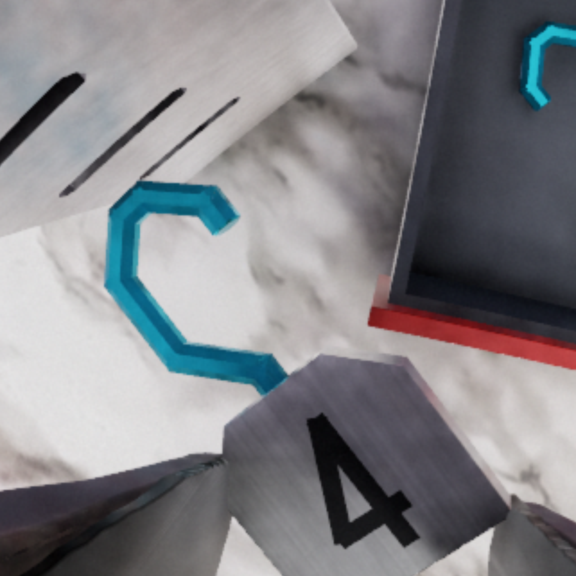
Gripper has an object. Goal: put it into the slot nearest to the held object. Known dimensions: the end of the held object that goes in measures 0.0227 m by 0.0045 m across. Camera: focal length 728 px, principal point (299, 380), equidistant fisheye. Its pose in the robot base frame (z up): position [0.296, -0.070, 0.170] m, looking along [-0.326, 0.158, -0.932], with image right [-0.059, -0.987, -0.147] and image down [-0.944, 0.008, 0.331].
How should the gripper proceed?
Swing the object's back end 8° away from the camera, pivoting on its leading end. Move the object 4 mm right and 7 mm toward the camera. Then slide it straight in.

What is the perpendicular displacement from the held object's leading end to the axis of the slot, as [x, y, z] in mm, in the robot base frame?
[3.3, -4.9, 5.2]

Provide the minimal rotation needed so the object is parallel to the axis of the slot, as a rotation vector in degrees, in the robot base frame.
[4, -6, -3]

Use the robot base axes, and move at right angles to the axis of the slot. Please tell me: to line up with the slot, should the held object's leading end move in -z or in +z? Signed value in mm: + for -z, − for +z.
-5
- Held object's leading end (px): (125, 194)
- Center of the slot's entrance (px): (120, 143)
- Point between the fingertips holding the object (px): (370, 458)
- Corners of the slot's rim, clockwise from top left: (54, 198), (178, 86), (190, 88), (70, 194)
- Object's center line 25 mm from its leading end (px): (230, 328)
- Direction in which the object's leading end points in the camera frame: [-0.62, -0.79, -0.05]
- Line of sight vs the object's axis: 73°
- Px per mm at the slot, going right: 7.3

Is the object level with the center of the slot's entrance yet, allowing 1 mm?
No
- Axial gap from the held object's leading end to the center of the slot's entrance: 5 mm
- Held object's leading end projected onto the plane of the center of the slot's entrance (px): (105, 168)
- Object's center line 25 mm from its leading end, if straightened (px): (230, 328)
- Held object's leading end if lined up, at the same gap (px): (142, 171)
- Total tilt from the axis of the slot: 8°
